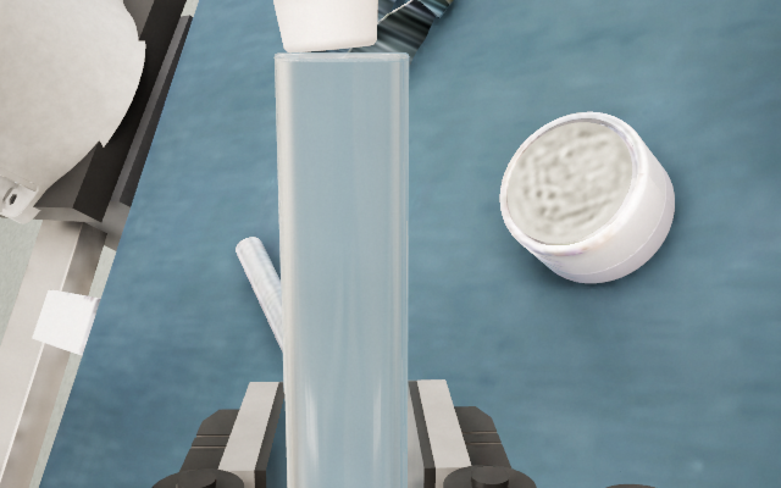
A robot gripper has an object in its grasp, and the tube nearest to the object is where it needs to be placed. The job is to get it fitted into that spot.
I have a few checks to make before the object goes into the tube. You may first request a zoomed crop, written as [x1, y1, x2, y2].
[210, 0, 470, 260]
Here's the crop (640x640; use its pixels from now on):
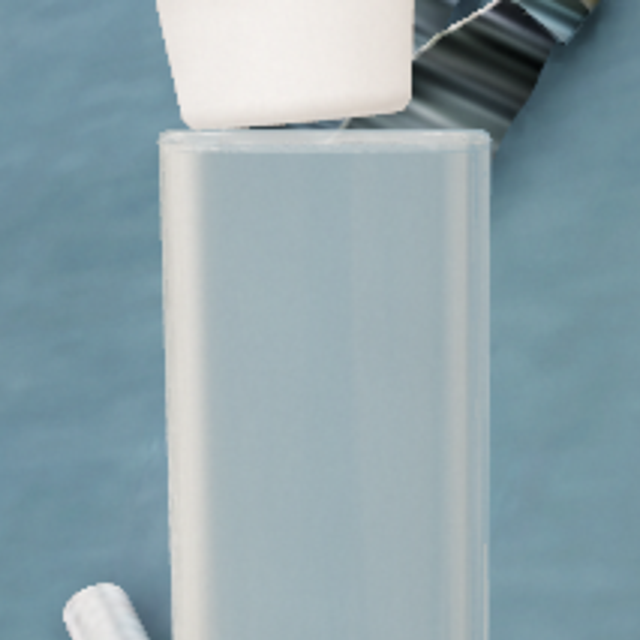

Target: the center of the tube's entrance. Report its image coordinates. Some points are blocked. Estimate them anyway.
(325, 131)

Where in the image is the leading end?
(298, 119)

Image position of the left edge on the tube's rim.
(177, 131)

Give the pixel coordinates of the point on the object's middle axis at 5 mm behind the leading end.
(290, 42)

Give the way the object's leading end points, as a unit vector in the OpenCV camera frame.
[0.09, 0.98, 0.19]

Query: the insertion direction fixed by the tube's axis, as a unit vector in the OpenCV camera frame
[0.00, 0.98, 0.21]

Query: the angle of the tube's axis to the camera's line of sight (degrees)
90

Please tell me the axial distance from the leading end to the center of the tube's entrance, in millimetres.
1

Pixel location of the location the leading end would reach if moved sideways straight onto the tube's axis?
(325, 119)

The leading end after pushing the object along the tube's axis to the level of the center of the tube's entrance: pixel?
(298, 130)

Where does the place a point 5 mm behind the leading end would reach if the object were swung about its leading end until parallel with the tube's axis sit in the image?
(297, 42)

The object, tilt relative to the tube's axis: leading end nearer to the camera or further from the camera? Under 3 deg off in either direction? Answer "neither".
neither

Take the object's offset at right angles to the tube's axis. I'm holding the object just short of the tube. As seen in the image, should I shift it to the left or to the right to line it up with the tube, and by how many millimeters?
To the right, 2 mm

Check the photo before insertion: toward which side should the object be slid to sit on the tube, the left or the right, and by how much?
The right, 2 mm

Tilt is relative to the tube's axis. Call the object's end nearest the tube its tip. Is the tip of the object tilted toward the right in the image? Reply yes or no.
yes

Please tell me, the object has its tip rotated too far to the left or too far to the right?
Too far to the right.

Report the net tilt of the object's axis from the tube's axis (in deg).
5
